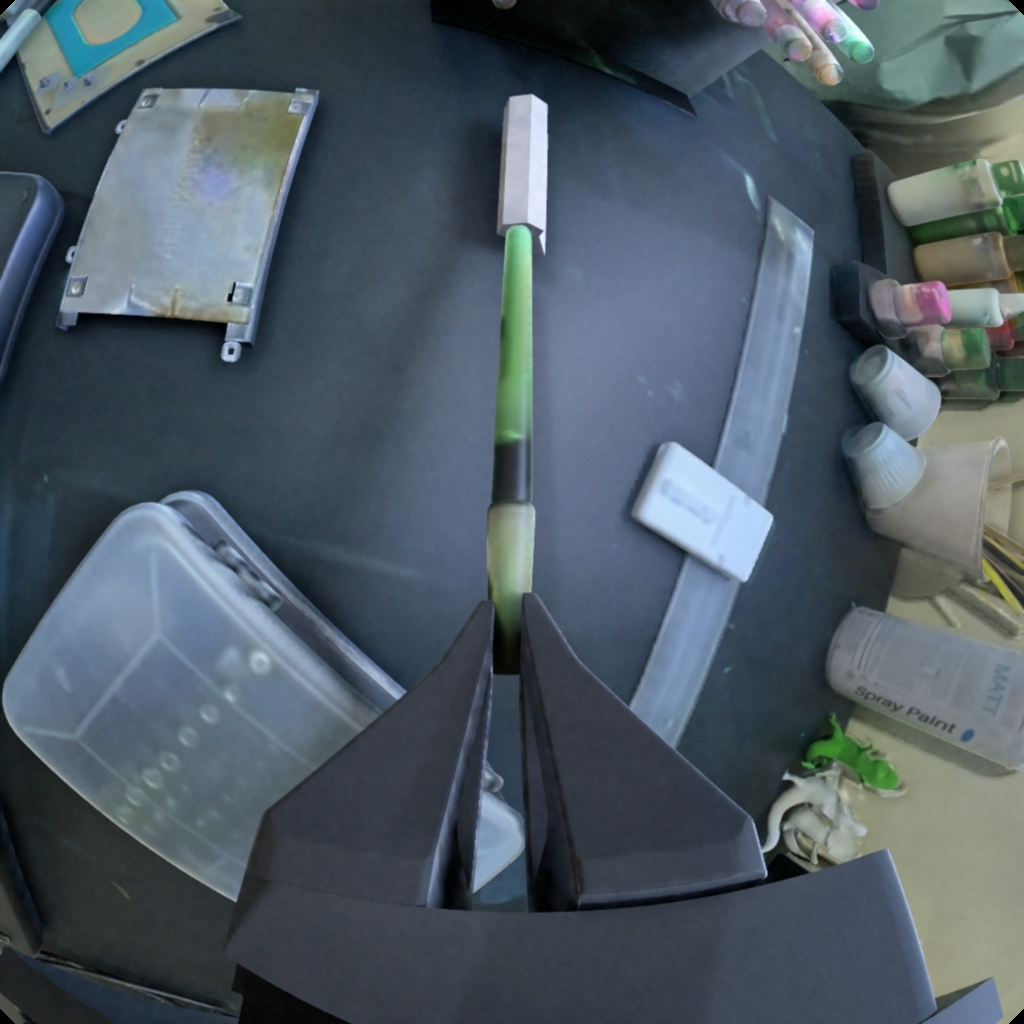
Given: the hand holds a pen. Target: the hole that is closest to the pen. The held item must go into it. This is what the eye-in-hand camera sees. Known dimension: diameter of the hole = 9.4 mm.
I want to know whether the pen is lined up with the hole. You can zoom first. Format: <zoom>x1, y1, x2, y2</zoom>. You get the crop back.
<zoom>460, 150, 610, 300</zoom>
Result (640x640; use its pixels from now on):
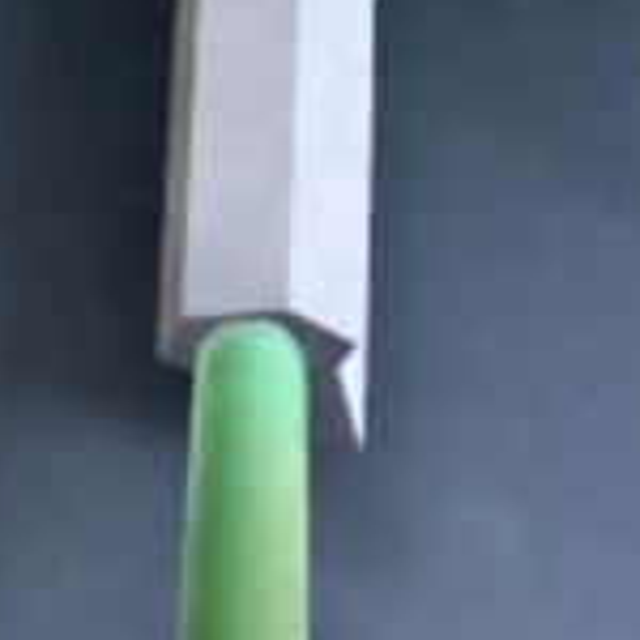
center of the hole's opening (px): (258, 351)
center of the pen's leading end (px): (251, 344)
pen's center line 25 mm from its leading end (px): (244, 589)
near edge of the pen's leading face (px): (252, 309)
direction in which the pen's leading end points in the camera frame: [0.03, -0.97, 0.23]
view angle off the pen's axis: 44°
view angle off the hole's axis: 64°
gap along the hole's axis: 3.5 mm
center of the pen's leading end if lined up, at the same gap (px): (256, 389)
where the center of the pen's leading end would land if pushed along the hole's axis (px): (252, 305)
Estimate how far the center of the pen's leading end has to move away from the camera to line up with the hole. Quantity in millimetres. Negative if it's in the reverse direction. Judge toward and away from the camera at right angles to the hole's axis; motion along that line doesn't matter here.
8.3
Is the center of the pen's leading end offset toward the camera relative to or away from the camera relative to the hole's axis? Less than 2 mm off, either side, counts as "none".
toward
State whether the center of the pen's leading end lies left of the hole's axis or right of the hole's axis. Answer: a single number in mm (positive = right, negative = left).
-0.6
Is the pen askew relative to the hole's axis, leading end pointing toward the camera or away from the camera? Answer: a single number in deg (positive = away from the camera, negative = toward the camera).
20
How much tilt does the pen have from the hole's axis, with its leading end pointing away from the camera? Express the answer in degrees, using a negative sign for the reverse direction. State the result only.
20
